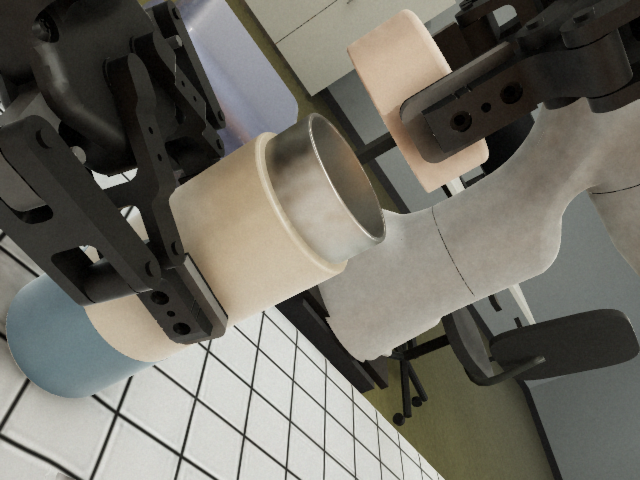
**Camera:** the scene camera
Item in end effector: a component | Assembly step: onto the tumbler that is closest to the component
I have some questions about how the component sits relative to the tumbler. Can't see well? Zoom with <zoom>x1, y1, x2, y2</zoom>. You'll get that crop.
<zoom>220, 0, 530, 310</zoom>
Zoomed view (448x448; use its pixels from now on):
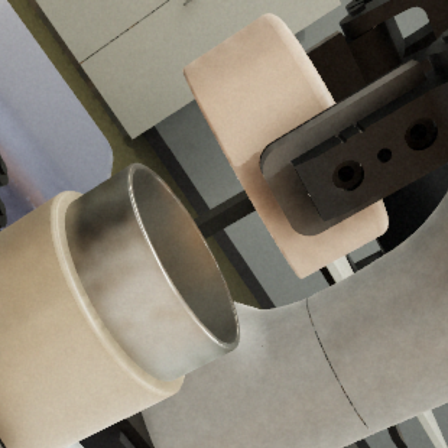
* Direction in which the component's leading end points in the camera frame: [-0.84, 0.47, 0.26]
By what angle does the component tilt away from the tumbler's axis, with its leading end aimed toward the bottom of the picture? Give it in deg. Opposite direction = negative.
1
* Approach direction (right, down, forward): [-0.83, 0.44, 0.35]
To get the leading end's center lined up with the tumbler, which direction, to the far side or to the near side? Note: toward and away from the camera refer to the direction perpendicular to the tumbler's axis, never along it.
Near side
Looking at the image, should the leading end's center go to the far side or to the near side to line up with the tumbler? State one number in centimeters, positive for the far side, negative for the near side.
-0.97
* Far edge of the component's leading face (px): (247,176)
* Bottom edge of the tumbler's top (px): (239,346)
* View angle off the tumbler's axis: 76°
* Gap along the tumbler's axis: 2.12 cm
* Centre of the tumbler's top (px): (188,254)
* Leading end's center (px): (242,176)
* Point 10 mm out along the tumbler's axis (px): (221,236)
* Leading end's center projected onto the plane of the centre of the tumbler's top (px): (176,215)
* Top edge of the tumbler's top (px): (135,160)
